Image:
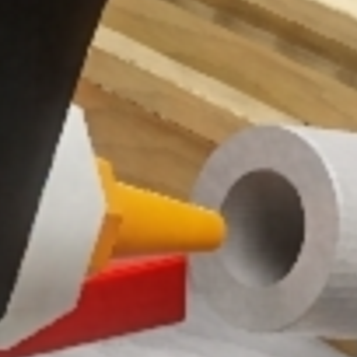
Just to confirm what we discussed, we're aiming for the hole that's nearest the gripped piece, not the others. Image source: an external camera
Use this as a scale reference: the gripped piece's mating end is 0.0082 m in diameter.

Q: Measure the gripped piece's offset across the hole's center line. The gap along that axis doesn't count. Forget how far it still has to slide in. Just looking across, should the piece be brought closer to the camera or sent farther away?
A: closer
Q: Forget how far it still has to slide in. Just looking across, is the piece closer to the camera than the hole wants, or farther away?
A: farther away
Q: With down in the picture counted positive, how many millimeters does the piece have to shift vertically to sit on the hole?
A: -0.8 mm
